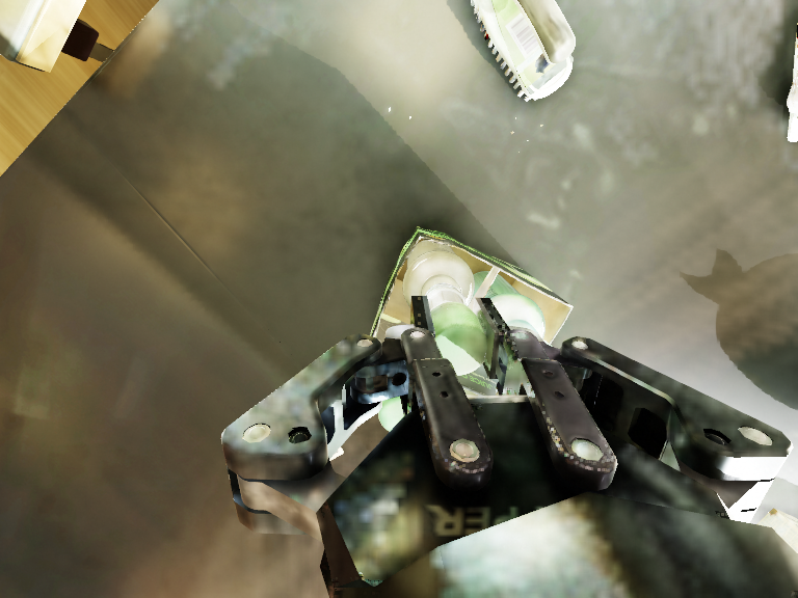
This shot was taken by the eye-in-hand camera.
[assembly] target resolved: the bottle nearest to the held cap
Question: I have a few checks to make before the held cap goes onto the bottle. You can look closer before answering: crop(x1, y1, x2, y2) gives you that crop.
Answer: crop(410, 260, 520, 370)
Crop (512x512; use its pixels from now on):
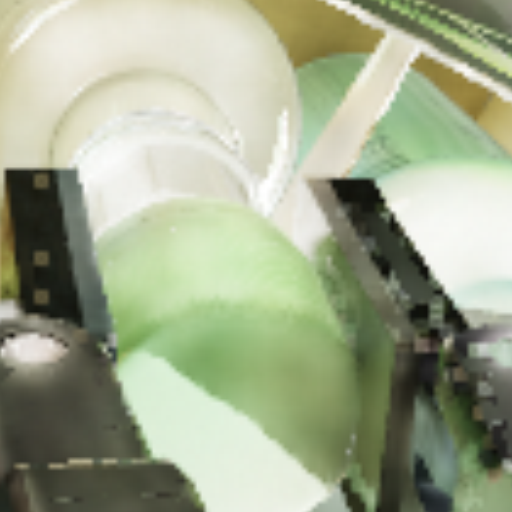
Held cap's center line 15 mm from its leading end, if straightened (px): (205,366)
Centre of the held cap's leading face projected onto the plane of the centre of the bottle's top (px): (175,266)
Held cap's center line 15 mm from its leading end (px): (212,383)
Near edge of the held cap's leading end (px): (156,200)
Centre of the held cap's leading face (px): (188,308)
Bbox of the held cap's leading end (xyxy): [63, 195, 312, 416]
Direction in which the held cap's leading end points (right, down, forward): [-0.02, -0.39, 0.92]

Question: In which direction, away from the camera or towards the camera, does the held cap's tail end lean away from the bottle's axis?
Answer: Away
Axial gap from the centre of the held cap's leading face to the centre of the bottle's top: 13 mm
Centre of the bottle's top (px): (177,279)

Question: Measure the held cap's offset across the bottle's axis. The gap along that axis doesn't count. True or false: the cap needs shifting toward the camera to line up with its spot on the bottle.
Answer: False
